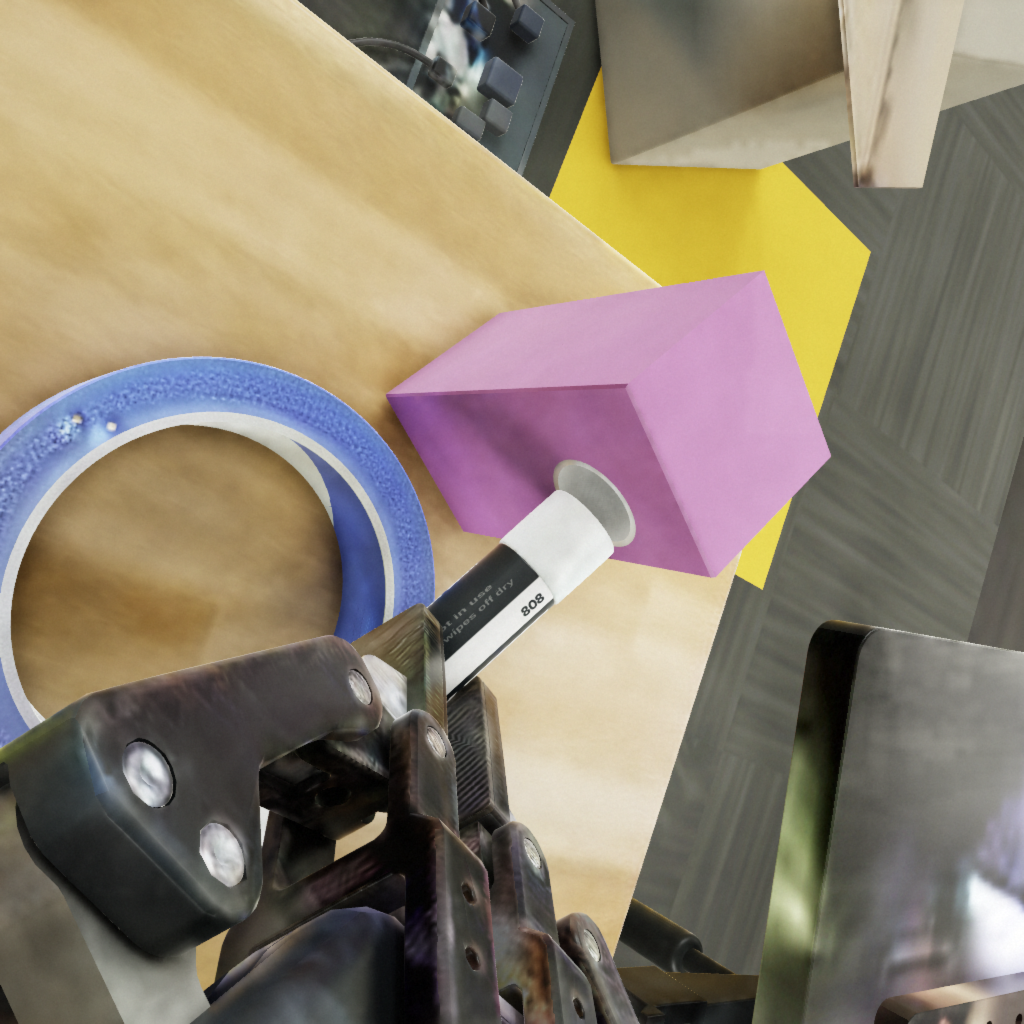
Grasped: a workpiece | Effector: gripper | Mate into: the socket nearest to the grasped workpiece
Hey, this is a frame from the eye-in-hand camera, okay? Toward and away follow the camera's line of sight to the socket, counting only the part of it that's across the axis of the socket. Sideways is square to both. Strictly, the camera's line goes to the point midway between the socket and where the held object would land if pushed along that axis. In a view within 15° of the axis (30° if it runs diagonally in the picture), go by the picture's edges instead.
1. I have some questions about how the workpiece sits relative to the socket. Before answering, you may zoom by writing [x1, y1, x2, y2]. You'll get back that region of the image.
[370, 330, 710, 670]
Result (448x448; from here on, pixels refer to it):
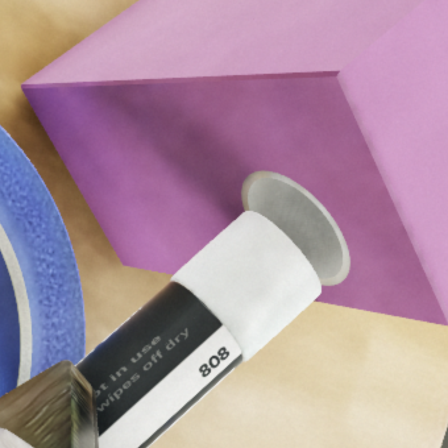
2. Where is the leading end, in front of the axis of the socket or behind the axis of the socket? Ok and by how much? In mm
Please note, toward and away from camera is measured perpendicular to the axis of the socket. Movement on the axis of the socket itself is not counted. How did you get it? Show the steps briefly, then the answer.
Leading end at [282, 252], socket at [294, 229]
Gap along the axis ≈ 2.8 mm
Pushed straight in, it lands at [294, 242]
Its miss has a component of 8.9 px away from the viewer
Scale that way ≈ 3.05 px/mm
Offset = 8.9 / 3.05 = 2.9 mm
=> behind, 2.9 mm
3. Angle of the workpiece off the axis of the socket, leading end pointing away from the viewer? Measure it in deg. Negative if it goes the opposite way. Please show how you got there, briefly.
If it were straight, the workpiece would be seen about 61° from end-on
It's seen about 75° from end-on
Its rear end leans 75 - 61 = 14° away from the viewer, so its leading end points toward the viewer
=> -14
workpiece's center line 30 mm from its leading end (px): [145, 376]
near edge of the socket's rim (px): [318, 207]
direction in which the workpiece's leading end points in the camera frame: [0.73, -0.65, 0.21]
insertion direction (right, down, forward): [0.69, -0.59, 0.43]
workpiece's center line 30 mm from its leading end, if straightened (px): [154, 369]
